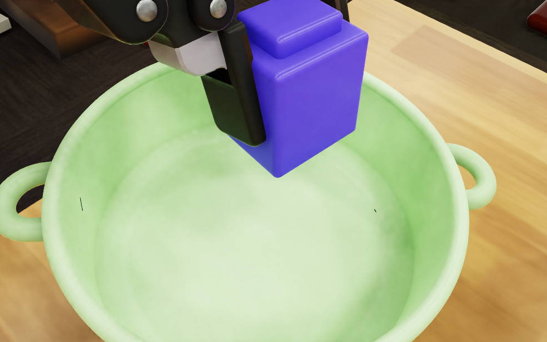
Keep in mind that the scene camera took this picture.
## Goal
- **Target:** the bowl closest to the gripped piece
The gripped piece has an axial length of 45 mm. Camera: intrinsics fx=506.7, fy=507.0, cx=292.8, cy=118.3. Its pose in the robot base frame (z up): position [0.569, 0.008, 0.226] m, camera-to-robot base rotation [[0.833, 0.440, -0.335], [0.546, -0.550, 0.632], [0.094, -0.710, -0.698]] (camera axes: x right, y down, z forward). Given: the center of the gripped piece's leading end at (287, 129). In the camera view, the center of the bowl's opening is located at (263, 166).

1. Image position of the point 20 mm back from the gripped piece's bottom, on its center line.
(288, 83)
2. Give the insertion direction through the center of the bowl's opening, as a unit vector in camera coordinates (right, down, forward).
[-0.09, 0.71, 0.70]
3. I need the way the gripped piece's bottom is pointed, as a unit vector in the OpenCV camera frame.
[-0.03, 0.75, 0.66]
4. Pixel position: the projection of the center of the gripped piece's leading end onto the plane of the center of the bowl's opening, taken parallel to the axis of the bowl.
(281, 174)
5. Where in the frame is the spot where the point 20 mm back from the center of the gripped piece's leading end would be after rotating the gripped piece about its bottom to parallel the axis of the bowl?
(292, 85)
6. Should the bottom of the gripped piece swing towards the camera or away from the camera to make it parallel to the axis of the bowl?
away
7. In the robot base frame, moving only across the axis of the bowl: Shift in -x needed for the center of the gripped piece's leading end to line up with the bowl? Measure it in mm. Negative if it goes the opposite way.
7.5
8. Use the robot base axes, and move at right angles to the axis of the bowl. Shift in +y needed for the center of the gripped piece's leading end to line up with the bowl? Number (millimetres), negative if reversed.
-1.0
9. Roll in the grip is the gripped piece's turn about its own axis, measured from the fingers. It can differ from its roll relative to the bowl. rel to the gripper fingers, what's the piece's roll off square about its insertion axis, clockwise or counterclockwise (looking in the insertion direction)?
clockwise
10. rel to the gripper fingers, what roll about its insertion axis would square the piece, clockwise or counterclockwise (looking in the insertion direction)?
counterclockwise
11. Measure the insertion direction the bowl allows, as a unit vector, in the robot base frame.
[0.00, 0.00, -1.00]
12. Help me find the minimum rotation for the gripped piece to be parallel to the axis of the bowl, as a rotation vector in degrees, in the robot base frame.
[0, 5, 0]
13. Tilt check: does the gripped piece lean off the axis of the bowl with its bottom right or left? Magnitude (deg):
4° right
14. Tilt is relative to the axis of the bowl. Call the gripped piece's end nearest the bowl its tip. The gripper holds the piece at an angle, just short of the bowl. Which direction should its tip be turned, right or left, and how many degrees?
Left, 4 degrees
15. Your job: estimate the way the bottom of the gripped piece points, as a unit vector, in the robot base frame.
[0.09, -0.01, -1.00]
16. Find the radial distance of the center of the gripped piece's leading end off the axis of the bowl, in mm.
7.5
